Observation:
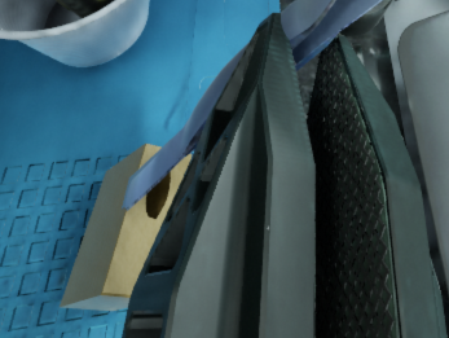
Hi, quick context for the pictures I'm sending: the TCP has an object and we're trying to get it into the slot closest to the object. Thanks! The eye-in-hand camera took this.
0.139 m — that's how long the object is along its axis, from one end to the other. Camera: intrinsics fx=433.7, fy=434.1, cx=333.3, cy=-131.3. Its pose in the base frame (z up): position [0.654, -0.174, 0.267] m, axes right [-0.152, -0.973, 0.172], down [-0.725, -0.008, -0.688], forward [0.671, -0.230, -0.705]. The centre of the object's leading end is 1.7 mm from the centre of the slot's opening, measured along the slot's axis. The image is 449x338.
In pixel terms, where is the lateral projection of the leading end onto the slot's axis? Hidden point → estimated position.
(160, 188)
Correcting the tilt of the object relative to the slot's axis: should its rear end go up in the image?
No
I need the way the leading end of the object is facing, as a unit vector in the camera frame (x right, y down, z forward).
[-0.59, 0.67, 0.45]
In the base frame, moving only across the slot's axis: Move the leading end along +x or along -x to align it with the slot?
+x
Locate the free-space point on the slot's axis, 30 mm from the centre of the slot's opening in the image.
(202, 165)
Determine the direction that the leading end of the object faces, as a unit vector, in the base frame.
[-0.10, 0.46, -0.88]
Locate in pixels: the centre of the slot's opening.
(158, 189)
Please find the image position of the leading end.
(127, 193)
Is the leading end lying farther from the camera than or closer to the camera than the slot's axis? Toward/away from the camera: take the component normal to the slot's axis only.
Closer
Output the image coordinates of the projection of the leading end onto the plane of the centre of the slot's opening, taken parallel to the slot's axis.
(125, 194)
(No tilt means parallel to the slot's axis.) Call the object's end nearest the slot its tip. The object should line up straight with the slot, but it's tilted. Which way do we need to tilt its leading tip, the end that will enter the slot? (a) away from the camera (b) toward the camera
a
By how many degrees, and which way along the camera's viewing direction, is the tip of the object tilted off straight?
2° toward the camera
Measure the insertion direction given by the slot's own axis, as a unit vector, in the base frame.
[0.00, 0.47, -0.88]
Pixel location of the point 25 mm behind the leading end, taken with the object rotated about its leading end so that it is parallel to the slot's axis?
(161, 173)
